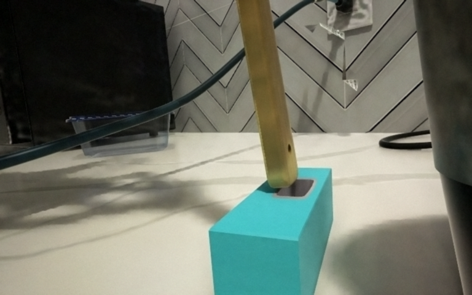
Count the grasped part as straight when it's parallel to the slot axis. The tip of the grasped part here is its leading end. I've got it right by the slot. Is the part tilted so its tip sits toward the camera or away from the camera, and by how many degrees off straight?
Tip toward the camera, 2°
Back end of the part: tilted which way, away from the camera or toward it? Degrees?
Away from the camera, 2°
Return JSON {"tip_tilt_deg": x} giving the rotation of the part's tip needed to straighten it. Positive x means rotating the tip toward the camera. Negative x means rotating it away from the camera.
{"tip_tilt_deg": -2}
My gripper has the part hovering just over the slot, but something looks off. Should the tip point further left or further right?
Further left.
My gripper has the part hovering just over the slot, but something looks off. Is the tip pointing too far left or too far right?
Too far right.
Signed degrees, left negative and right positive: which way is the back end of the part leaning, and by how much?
-6°
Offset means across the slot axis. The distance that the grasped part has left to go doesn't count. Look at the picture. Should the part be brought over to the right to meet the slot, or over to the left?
right
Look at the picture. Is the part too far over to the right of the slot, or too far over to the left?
left
